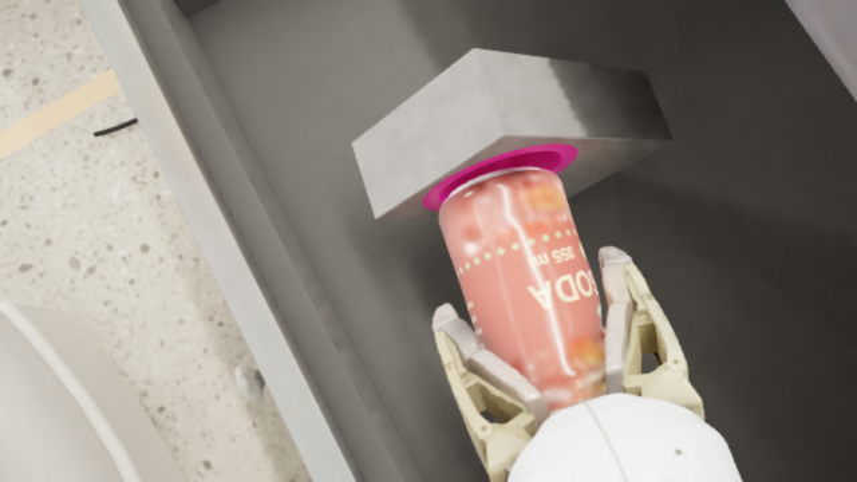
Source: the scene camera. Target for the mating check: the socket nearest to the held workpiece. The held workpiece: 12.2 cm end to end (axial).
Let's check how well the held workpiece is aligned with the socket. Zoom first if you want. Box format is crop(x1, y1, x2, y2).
crop(280, 80, 650, 450)
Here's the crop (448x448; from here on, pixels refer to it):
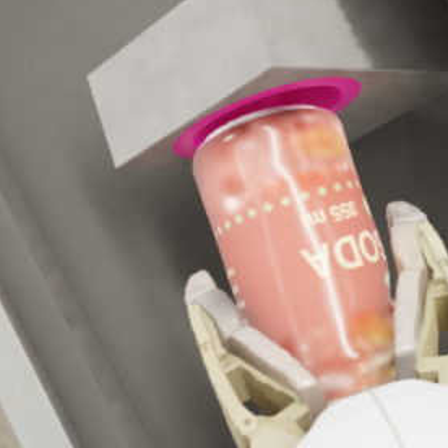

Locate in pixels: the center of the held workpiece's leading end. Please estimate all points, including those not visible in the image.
(259,126)

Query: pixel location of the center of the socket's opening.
(267,119)

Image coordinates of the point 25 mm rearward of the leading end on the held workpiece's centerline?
(278,180)

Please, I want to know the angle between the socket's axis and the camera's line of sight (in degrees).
75

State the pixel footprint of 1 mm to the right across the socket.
2.4

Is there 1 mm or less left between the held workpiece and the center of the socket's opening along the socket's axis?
yes

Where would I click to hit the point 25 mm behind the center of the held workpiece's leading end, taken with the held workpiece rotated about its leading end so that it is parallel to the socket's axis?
(278,179)

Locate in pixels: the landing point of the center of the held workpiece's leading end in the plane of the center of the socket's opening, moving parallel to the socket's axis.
(259,125)

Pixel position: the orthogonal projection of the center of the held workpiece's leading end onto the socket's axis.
(267,119)

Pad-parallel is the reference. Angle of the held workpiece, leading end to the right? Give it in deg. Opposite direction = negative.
1

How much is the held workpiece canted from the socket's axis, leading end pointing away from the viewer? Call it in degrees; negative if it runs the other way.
0

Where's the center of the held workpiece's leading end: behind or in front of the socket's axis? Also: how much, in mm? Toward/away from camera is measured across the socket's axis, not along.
Can't tell exactly from this view: probably between 4 mm in front and 7 mm behind. I'd look again from closer, or from another side.

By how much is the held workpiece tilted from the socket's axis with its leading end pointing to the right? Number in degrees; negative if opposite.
0
